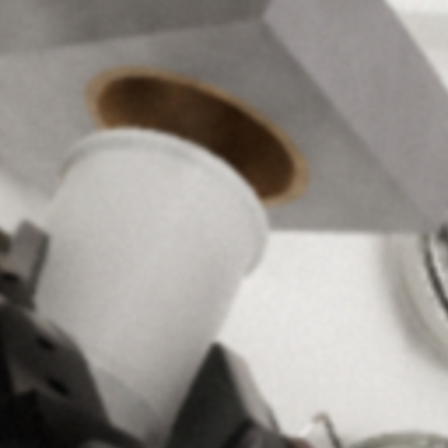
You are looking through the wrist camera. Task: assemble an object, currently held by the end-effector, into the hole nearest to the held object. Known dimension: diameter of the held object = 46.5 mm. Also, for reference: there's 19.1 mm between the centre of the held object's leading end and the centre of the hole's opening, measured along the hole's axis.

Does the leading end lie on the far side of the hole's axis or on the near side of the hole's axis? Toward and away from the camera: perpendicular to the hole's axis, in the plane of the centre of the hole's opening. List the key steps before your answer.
Leading end at [162, 210], hole at [194, 142]
Gap along the axis ≈ 19.1 mm
Pushed straight in, it lands at [197, 138]
Its miss has a component of 5.6 px to the near side
Scale that way ≈ 1.96 px/mm
Offset = 5.6 / 1.96 = 2.9 mm
Answer: near side
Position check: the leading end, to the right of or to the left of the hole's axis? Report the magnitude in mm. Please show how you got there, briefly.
Leading end at [162, 210], hole at [194, 142]
Gap along the axis ≈ 19.1 mm
Pushed straight in, it lands at [197, 138]
Its miss has a component of 1.1 px right
Scale that way ≈ 4.5 px/mm
Offset = 1.1 / 4.5 = 0.2 mm
Answer: 0.2 mm right
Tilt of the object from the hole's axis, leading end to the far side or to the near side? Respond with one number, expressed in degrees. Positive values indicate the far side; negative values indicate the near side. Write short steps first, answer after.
If it were straight, the object would be seen about 69° from end-on
It's seen about 51° from end-on
Its rear end leans 69 - 51 = 18° to the near side, so its leading end points to the far side
Answer: 18
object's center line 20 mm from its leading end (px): [127, 279]
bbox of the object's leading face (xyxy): [62, 127, 269, 281]
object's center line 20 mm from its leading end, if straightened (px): [122, 290]
